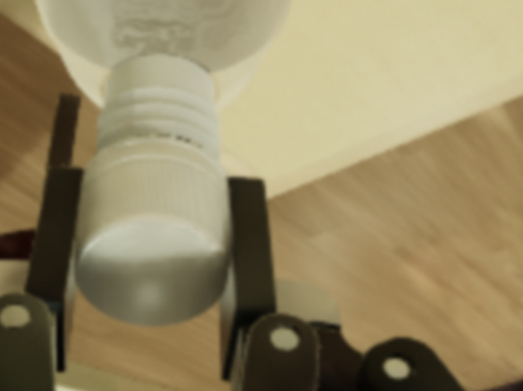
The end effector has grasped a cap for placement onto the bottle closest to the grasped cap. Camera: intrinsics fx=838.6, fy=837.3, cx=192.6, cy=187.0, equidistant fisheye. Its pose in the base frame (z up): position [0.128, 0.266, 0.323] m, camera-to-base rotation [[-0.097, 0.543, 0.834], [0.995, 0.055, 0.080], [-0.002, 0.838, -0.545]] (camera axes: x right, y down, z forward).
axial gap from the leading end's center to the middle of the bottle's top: 0.0068 m

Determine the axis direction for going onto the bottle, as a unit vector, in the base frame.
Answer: [0.00, 0.00, -1.00]

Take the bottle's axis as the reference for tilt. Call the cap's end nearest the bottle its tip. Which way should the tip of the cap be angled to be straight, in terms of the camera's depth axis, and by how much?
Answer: Toward the camera, 18.3°

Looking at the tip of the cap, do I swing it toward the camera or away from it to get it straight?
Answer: Toward

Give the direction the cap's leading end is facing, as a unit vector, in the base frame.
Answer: [0.31, 0.02, -0.95]
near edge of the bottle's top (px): x=158, y=133
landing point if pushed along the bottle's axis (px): x=155, y=170
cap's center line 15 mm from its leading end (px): x=152, y=246
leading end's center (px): x=154, y=197
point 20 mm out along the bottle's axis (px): x=154, y=252

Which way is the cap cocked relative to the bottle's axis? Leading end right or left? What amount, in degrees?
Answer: 0.6° right

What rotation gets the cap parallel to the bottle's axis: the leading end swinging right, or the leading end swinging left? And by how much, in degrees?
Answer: 0.6° left
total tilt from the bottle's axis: 18.3°
